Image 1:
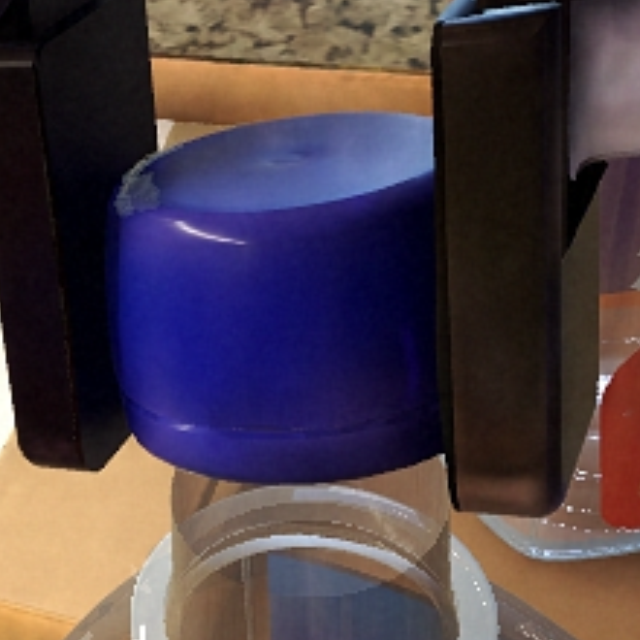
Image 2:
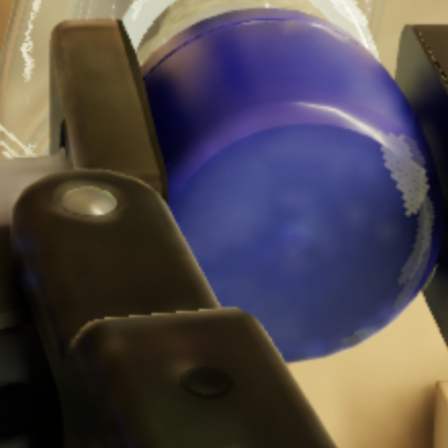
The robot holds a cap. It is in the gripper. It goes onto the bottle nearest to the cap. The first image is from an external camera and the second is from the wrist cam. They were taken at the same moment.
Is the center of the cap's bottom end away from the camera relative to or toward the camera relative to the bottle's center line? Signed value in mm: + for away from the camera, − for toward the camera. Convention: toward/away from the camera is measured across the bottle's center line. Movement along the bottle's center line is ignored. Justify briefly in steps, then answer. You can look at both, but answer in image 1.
Leading end at (306, 407), bottle at (305, 491)
Gap along the axis ≈ 8.9 mm
Pushed straight on, it lands at (307, 475)
Its miss has a component of 15.8 px away from the camera
Scale that way ≈ 8.58 px/mm
Offset = 15.8 / 8.58 = 1.8 mm
Answer: +1.8

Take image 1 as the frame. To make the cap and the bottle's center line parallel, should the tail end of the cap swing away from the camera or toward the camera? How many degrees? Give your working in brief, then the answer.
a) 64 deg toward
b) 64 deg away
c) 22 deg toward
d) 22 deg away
Leading end at (306, 407)
20 mm back along its center line: (288, 180)
If it were straight, that would be at (305, 225)
The difference has a component of 61.5 px away from the camera
At about 8.36 px/mm, that's 61.5 / 8.36 = 7.4 mm
Its tail end leans asin(7.4 / 20) = 22° that way, so its leading end points toward the camera
Answer: c

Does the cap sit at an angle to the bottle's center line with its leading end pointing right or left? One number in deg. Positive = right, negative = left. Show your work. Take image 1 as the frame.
Leading end at (306, 407)
20 mm back along its center line: (288, 180)
If it were straight, that would be at (305, 225)
The difference has a component of 16.6 px left
At about 13.84 px/mm, that's 16.6 / 13.84 = 1.2 mm
Its tail end leans asin(1.2 / 20) = 3° that way, so its leading end points right
Answer: +3
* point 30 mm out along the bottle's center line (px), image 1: (303, 230)
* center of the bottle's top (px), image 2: (246, 108)
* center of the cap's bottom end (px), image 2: (252, 135)
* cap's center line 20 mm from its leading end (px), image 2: (292, 234)
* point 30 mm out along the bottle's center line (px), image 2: (256, 144)
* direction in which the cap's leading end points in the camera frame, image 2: [-0.04, -0.40, 0.91]
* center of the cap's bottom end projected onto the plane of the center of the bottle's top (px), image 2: (249, 125)
